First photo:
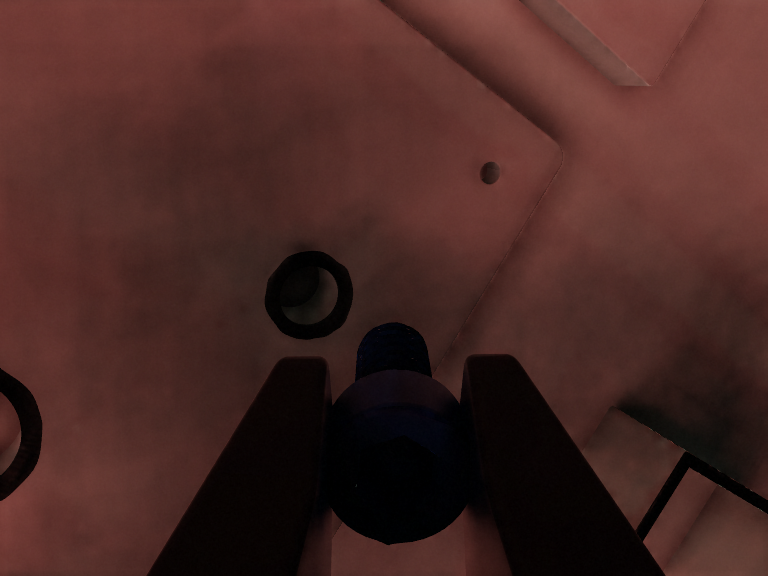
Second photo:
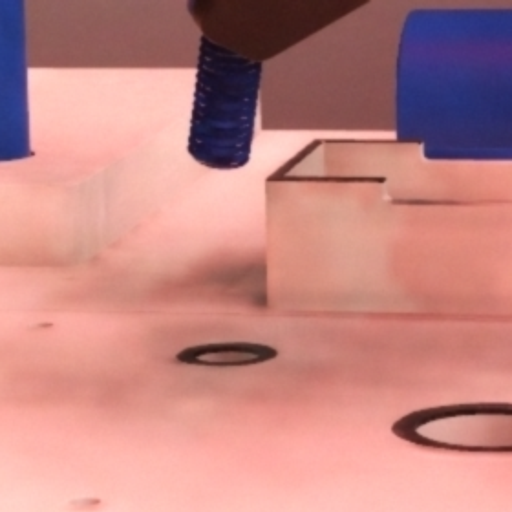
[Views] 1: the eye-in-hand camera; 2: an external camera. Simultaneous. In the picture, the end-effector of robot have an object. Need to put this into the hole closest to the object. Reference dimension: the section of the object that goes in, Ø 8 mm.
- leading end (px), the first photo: (392, 354)
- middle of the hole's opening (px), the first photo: (310, 296)
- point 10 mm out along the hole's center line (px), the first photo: (331, 316)
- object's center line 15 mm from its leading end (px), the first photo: (395, 409)
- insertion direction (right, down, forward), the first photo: [-0.36, -0.25, 0.90]
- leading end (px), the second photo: (218, 155)
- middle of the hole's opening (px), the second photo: (227, 354)
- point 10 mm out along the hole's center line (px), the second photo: (225, 277)
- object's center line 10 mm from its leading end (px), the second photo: (227, 84)
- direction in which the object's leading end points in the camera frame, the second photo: [-0.09, 0.82, 0.56]
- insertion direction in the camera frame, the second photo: [0.03, 0.97, 0.26]
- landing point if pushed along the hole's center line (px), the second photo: (222, 349)
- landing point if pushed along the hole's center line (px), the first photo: (326, 297)
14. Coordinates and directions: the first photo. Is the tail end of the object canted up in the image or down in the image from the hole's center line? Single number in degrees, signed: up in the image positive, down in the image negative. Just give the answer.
0
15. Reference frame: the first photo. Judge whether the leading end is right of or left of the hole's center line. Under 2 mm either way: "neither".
right
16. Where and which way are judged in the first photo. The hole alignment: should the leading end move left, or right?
left
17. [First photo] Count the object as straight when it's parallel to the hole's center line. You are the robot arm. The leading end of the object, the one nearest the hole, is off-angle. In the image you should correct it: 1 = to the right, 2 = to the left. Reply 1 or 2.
2
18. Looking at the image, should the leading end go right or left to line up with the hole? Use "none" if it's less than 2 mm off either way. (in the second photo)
none
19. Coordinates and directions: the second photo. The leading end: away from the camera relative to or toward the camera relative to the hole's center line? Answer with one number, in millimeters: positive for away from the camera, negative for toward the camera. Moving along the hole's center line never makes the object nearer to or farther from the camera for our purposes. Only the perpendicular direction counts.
2
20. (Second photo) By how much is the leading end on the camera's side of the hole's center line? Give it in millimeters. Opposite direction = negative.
-2
